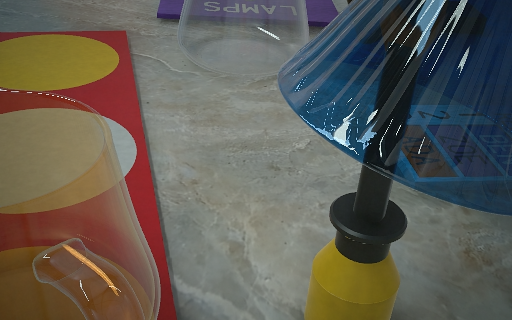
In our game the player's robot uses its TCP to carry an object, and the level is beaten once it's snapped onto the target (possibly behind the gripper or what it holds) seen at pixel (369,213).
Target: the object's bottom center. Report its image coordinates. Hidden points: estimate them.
(417, 125)
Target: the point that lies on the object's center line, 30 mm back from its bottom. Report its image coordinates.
(460, 39)
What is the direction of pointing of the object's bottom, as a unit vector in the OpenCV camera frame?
[-0.31, 0.83, 0.46]
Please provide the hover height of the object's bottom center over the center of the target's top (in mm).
42.4 mm
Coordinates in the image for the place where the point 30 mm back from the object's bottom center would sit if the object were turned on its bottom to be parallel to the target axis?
(439, 37)
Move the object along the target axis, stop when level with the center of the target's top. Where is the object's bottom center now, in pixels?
(391, 228)
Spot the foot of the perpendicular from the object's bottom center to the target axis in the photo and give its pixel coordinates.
(391, 112)
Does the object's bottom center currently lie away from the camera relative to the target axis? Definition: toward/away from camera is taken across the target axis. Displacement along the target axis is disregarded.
no
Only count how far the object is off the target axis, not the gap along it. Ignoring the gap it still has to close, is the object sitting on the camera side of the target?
Yes
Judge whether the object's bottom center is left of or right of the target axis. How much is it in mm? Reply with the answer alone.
right, 9.2 mm
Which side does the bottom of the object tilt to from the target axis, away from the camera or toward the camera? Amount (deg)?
toward, 7°
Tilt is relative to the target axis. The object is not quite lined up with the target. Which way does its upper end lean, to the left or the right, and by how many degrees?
To the right, 12°
